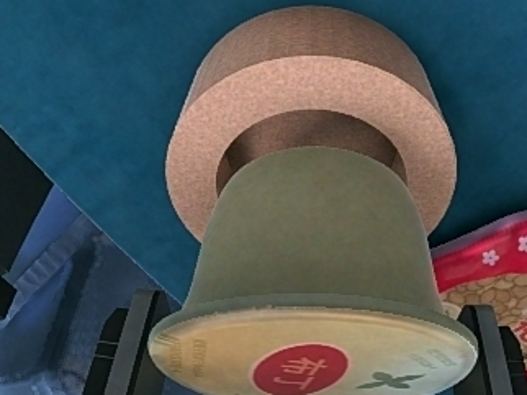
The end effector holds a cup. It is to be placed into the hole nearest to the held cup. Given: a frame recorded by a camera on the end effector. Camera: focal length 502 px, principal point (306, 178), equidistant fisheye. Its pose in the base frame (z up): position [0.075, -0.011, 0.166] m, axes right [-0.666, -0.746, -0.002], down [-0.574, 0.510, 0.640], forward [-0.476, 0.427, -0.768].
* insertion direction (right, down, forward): [0.00, -0.64, 0.77]
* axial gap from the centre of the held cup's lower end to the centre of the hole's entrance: 19.1 mm
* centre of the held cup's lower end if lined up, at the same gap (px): (311, 232)
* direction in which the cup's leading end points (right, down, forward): [0.03, -0.77, 0.64]

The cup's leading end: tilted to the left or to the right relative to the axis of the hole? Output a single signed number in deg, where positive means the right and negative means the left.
2
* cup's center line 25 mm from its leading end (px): (314, 284)

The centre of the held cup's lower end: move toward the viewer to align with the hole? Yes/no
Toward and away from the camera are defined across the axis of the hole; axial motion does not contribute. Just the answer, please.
no

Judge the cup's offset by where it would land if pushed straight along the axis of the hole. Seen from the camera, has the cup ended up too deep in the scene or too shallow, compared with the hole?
Too shallow
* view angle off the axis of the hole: 41°

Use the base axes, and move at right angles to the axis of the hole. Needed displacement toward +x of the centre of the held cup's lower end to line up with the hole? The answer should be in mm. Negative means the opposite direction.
-7.1

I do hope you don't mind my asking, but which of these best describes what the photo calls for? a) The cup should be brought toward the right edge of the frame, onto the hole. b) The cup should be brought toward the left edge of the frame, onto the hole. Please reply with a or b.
b

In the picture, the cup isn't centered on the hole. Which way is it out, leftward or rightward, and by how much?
Rightward, 1.4 mm
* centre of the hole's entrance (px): (311, 191)

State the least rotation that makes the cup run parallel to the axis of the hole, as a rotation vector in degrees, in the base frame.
[8, 7, 0]

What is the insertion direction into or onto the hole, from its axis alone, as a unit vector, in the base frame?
[0.00, 0.00, -1.00]

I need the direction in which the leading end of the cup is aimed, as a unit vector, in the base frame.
[0.11, -0.14, -0.98]

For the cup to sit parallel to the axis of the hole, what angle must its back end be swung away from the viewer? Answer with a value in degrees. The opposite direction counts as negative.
-10

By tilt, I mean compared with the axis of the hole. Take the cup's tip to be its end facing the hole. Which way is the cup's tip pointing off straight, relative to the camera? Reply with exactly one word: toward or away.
toward
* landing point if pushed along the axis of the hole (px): (315, 165)
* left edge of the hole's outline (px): (216, 192)
